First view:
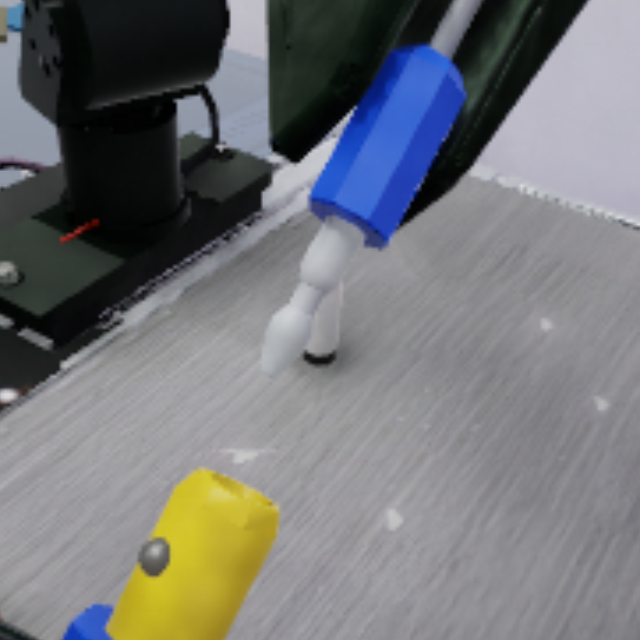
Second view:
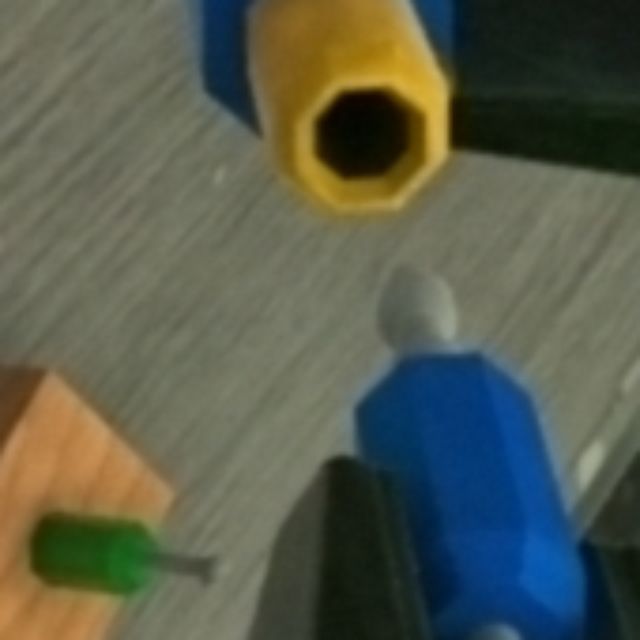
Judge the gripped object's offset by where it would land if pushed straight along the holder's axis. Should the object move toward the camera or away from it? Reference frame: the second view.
toward
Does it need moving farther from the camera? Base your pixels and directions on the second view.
No.
